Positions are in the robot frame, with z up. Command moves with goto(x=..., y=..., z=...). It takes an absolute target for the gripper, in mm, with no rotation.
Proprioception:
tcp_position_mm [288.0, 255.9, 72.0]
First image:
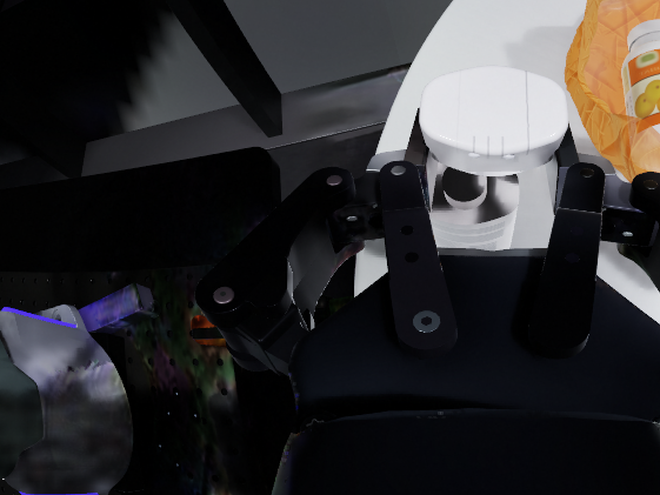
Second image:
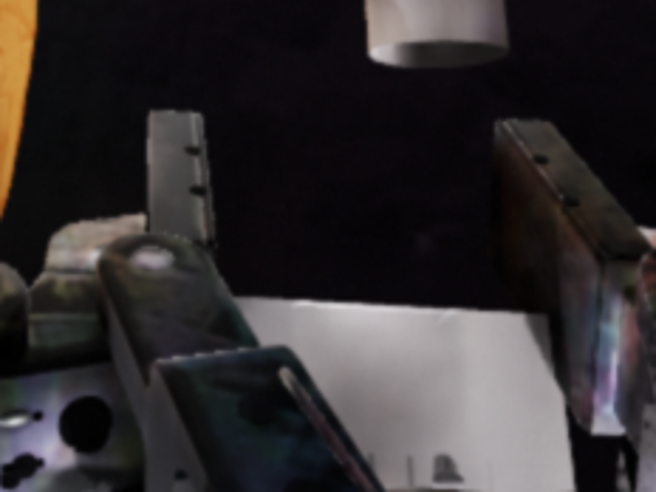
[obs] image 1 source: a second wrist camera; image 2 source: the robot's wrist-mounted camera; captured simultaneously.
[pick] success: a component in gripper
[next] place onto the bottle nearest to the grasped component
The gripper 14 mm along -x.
goto(x=274.0, y=255.9, z=72.0)
